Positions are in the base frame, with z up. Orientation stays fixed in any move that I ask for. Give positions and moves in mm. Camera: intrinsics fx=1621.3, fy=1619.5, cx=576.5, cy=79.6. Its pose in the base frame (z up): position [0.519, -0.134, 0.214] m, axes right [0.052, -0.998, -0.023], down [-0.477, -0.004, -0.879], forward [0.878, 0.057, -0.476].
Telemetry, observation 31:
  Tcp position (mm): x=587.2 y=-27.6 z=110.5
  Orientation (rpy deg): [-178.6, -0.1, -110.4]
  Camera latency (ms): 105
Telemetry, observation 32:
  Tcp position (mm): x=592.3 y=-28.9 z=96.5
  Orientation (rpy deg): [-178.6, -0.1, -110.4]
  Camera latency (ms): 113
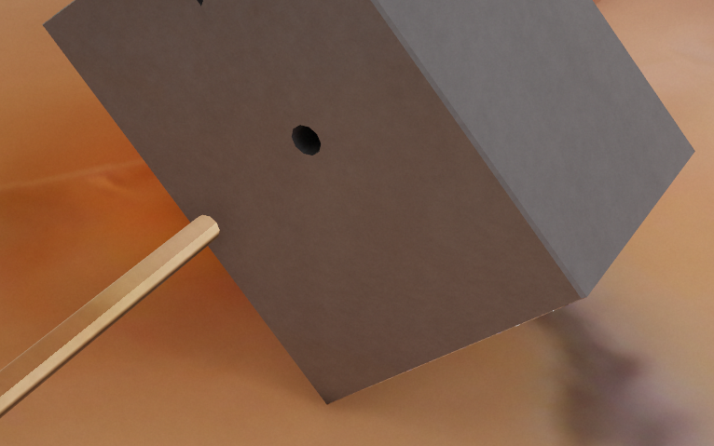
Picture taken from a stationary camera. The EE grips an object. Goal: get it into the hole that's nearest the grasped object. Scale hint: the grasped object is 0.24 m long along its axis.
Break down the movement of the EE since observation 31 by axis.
x=5.1 y=-1.3 z=-14.0
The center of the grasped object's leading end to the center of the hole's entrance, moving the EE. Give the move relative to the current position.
x=23.3 y=-9.2 z=0.4
